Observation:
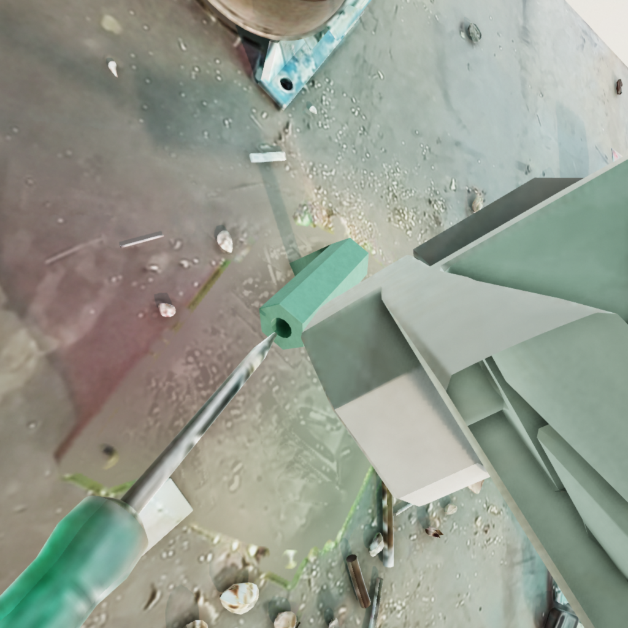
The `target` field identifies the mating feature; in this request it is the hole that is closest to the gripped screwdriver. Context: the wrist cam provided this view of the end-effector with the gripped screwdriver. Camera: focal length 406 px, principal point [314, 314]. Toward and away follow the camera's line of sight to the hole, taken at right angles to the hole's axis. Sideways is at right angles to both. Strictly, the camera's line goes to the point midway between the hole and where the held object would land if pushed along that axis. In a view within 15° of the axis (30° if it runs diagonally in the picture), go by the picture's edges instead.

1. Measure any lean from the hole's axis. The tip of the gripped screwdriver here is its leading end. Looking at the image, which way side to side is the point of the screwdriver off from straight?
Left

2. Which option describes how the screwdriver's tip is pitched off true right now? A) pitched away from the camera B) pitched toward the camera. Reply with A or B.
A

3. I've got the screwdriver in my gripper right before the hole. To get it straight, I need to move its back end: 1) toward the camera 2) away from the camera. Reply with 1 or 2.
2
